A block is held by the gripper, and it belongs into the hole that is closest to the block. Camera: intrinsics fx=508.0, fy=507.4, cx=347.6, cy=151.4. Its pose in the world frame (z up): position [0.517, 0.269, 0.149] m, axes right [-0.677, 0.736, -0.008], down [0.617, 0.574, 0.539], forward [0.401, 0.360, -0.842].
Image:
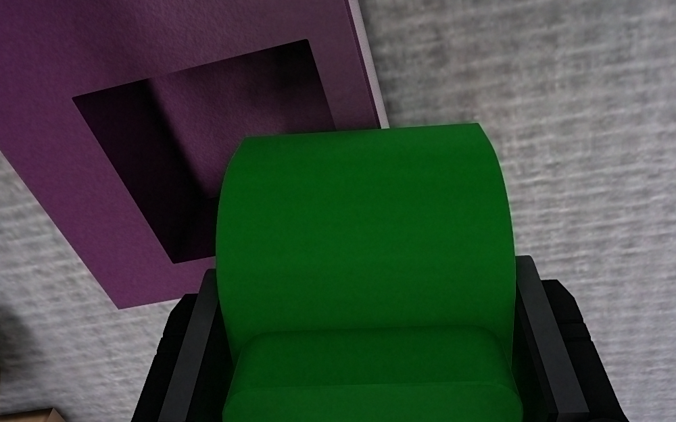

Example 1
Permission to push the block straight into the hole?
No. Tilt the block's tail end 3 deg right and 10 deg to the far side, pivoting on its leading end. Twist it 10 deg counterclockwise, as seen from its tail end. Move the block 39 mm left and 9 mm to the near side. Then slide it straight in.
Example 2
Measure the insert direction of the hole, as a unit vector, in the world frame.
[0.00, 0.00, -1.00]
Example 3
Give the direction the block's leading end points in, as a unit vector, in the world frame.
[0.11, 0.14, -0.98]
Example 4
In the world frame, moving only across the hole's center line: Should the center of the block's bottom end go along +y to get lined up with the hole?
No
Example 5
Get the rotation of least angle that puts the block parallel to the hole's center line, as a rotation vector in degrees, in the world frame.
[-8, 6, 0]
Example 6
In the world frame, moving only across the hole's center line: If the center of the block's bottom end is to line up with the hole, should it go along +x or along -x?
+x
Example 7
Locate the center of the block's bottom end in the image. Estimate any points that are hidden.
(367, 227)
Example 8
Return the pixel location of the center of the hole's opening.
(230, 167)
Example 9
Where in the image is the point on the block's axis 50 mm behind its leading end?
(367, 367)
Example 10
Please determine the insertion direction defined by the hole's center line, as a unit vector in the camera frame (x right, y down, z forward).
[0.01, -0.54, 0.84]
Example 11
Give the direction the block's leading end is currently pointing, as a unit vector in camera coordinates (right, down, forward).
[0.03, -0.39, 0.92]
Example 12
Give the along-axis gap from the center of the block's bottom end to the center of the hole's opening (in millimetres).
7 mm
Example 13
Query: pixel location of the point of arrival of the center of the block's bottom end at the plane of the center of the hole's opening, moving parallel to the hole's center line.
(366, 212)
